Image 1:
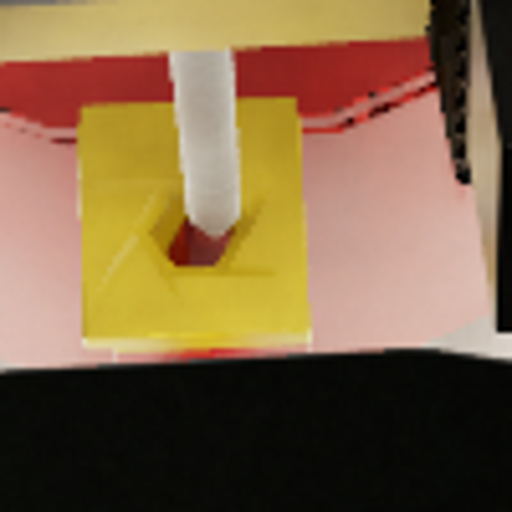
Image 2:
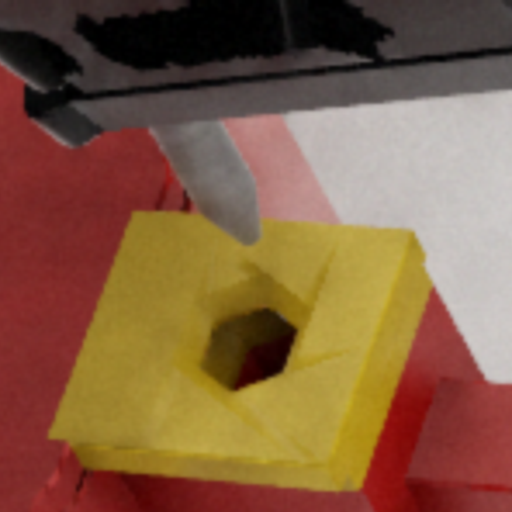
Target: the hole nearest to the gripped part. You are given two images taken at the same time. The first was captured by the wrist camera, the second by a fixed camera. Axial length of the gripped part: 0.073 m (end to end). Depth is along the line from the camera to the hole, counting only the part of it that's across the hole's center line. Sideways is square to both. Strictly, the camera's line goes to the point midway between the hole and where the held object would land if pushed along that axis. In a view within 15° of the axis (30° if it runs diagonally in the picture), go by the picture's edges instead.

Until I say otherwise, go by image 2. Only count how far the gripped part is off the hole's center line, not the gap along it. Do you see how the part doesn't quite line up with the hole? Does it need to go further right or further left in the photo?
It needs to go further left.
